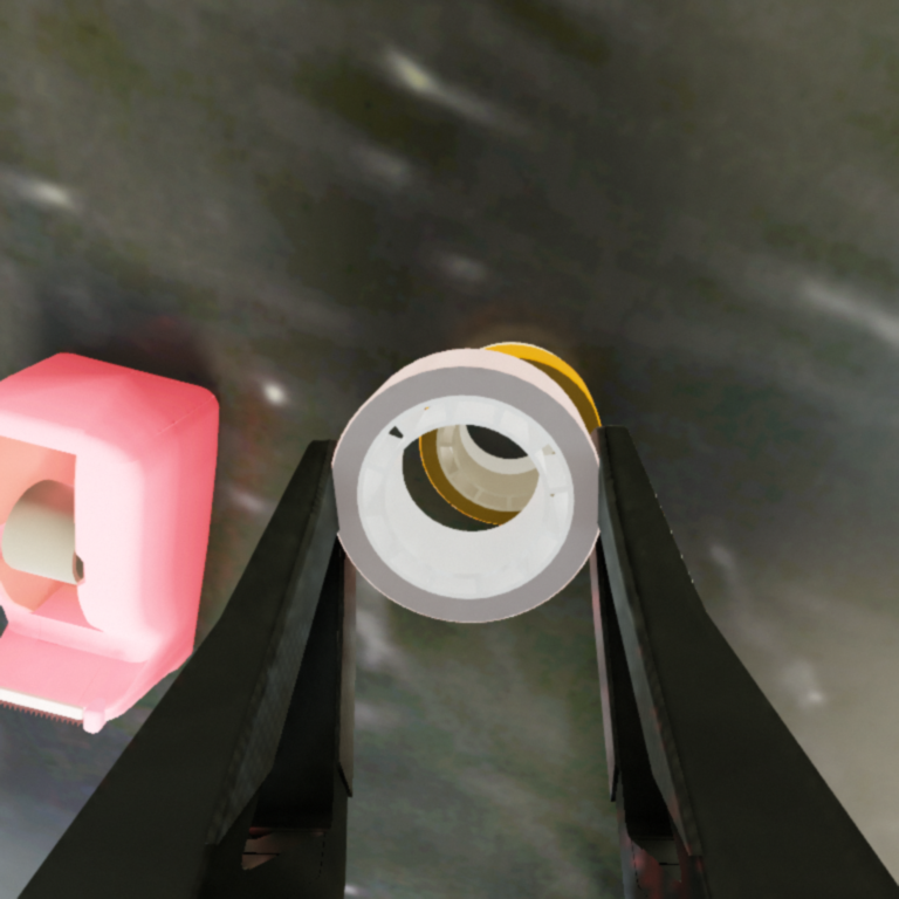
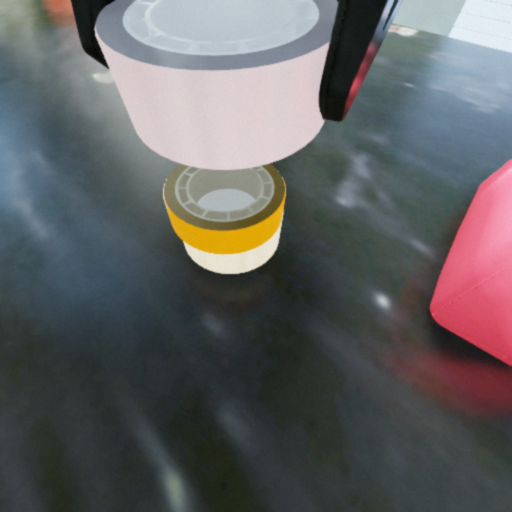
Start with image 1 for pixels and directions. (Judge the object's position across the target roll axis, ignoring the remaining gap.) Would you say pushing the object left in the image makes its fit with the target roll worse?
Yes
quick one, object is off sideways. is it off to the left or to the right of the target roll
to the left
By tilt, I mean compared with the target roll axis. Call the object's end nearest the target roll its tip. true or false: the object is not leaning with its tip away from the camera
false
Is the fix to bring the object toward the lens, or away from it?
Away from the lens, 7.1 mm.
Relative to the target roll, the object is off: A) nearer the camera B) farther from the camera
A
